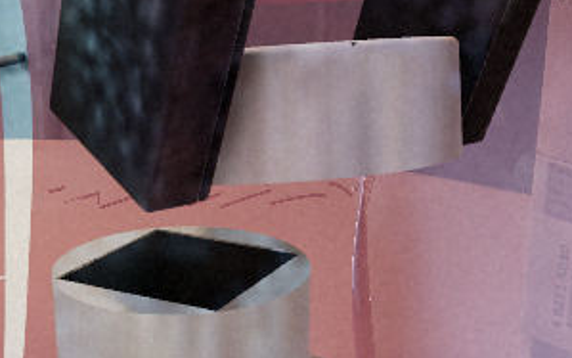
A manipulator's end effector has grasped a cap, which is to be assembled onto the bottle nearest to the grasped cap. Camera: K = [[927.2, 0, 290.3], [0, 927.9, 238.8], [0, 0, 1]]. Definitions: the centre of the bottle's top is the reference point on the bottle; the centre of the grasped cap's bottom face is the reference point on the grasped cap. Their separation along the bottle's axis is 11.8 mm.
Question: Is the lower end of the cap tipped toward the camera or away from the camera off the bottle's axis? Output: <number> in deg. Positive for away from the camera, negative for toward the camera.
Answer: -8
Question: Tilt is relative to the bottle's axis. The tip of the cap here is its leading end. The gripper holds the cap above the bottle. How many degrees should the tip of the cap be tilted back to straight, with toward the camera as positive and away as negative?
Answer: -8°
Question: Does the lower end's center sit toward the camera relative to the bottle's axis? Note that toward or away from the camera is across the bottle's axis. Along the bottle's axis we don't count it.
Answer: no
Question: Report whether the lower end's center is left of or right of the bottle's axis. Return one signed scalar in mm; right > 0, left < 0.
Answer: 13.4
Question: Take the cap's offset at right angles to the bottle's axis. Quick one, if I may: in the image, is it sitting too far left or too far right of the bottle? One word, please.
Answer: right
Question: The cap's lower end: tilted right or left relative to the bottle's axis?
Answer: right
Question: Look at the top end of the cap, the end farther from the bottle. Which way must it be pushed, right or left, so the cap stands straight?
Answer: Right
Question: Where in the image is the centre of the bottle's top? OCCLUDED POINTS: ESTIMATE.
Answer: [183, 264]
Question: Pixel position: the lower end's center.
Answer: [296, 161]
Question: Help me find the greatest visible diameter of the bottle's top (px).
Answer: 259 px
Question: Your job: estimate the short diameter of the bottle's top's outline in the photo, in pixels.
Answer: 88 px
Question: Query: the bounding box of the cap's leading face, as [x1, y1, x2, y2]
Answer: [131, 144, 462, 185]
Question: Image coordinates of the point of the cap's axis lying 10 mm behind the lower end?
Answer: [290, 75]
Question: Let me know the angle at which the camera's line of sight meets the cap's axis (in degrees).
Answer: 84°
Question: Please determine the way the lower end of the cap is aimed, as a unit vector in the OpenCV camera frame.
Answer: [0.07, 0.98, 0.18]
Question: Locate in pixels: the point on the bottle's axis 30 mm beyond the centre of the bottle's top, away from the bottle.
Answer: [176, 3]
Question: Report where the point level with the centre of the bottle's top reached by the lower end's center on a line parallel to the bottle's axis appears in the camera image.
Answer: [294, 256]
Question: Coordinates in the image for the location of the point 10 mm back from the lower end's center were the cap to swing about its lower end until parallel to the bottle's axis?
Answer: [297, 76]
